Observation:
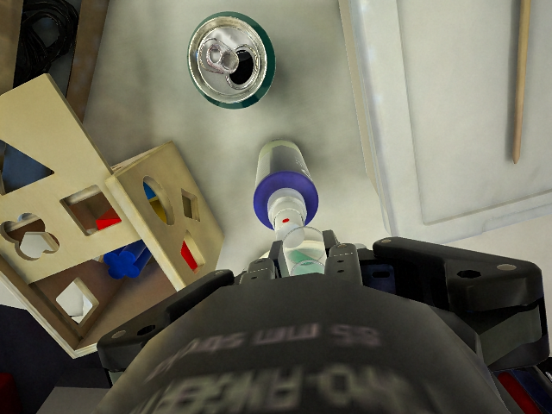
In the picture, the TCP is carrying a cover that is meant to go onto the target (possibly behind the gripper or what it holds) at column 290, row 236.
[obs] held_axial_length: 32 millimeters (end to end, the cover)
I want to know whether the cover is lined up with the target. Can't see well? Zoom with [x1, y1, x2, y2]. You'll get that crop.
[250, 200, 350, 300]
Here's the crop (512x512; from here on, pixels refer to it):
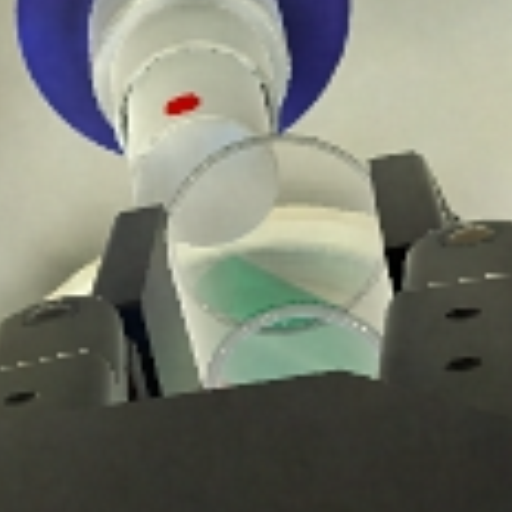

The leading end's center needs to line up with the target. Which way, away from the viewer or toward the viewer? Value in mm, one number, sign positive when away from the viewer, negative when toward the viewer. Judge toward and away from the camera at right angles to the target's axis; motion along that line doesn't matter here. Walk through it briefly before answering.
Leading end at (278, 234), target at (206, 185)
Gap along the axis ≈ 6.7 mm
Pushed straight on, it lands at (272, 205)
Its miss has a component of 30.6 px away from the viewer
Scale that way ≈ 7.41 px/mm
Offset = 30.6 / 7.41 = 4.1 mm
Final answer: -4.1

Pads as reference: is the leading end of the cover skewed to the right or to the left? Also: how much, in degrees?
2 deg left

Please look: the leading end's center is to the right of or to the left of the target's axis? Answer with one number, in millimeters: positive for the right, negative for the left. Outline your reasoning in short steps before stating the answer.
Leading end at (278, 234), target at (206, 185)
Gap along the axis ≈ 6.7 mm
Pushed straight on, it lands at (272, 205)
Its miss has a component of 61.5 px to the right
Scale that way ≈ 8.45 px/mm
Offset = 61.5 / 8.45 = 7.3 mm
Final answer: 7.3
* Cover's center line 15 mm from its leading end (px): (288, 303)
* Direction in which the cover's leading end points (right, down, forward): [0.01, -0.36, 0.93]
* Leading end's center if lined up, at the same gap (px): (210, 213)
